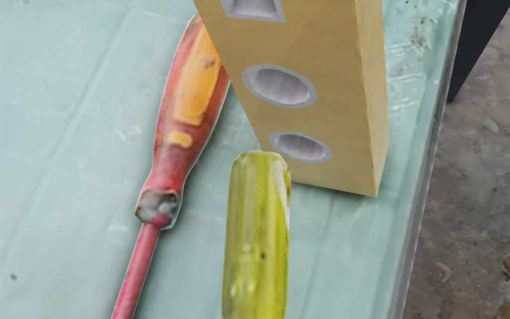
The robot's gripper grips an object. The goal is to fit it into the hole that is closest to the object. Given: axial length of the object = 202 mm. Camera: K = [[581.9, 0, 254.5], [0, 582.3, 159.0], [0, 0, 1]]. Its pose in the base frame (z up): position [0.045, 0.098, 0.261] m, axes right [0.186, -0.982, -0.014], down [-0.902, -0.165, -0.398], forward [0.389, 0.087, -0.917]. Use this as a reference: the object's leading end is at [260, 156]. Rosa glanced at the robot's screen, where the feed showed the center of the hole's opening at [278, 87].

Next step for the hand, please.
Tilt the object's tail end 15° left and 5° towards the camera, pivoting on its leading end. Move the object 1.4 mm left and 9.1 mm away from the camera. Then push it straight in.
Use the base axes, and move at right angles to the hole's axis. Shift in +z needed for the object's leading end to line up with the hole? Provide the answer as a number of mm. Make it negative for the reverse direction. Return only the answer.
-8.8
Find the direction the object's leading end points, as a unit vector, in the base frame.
[0.98, 0.14, 0.13]
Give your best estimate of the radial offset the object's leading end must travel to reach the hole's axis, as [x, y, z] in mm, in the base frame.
[0.3, 2.6, -8.8]
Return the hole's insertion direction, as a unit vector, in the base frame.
[0.99, -0.11, 0.00]
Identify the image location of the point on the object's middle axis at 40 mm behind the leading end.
[255, 287]
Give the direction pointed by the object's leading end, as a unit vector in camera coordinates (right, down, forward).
[0.04, -0.96, 0.28]
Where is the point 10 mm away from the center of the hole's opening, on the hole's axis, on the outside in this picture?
[270, 111]
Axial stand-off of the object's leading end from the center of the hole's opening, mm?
30.6 mm
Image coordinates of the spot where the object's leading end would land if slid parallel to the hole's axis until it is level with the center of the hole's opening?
[287, 75]
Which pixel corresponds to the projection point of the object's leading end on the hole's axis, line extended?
[253, 165]
